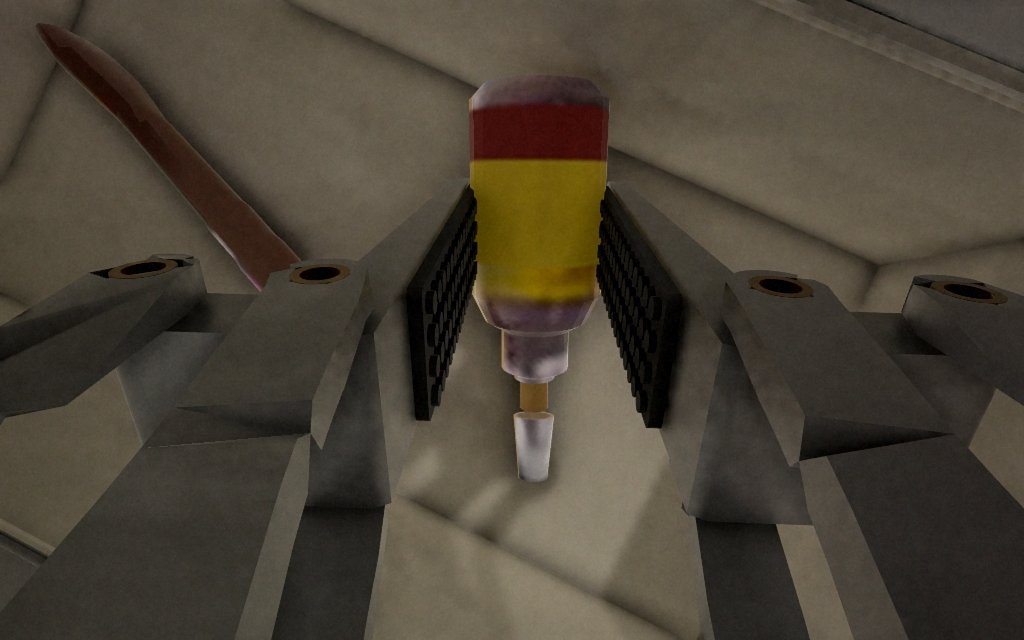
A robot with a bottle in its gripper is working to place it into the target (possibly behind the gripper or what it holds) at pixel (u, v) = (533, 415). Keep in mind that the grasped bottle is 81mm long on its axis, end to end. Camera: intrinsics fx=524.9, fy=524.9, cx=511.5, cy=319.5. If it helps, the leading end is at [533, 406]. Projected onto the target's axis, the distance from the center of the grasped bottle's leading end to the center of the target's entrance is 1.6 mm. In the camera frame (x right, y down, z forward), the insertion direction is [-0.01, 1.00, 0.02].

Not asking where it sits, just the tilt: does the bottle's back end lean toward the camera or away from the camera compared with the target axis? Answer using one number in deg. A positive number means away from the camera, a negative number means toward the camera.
-14
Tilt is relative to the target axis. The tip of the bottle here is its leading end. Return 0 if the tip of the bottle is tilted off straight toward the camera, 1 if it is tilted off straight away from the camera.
1
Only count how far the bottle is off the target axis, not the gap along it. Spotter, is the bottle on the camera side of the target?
No
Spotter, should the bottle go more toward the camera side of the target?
Yes
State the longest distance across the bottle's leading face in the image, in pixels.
27 px
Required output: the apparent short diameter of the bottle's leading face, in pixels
11 px
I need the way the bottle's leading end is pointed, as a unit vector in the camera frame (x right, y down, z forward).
[-0.01, 0.97, 0.26]
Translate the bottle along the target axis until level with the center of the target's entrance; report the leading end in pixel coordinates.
[533, 412]
